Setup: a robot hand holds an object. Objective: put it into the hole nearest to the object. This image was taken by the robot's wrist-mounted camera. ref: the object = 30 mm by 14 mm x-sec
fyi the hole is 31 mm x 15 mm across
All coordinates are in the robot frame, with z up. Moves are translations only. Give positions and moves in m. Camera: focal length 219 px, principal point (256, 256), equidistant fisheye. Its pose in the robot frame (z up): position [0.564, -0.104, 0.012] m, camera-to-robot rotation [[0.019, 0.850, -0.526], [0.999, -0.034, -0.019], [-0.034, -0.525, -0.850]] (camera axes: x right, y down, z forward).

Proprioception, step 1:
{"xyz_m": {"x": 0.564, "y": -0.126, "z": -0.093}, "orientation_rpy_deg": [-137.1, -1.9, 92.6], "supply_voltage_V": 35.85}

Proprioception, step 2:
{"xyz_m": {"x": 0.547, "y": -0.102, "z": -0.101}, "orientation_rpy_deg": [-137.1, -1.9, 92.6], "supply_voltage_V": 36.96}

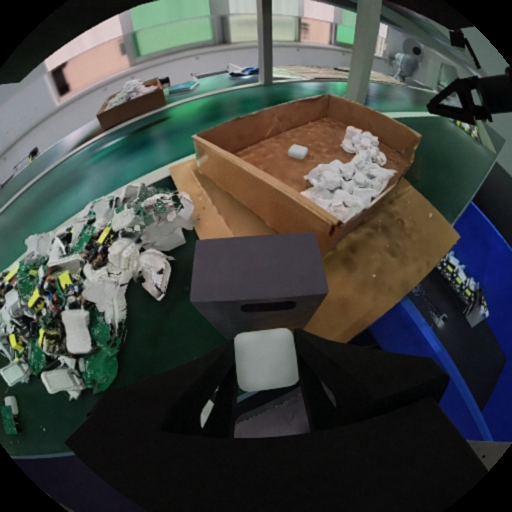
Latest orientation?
[-137.1, -1.9, 92.6]
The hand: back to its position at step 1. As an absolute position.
{"x": 0.564, "y": -0.126, "z": -0.093}
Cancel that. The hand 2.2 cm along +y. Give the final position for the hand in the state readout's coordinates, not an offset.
{"x": 0.547, "y": -0.080, "z": -0.101}
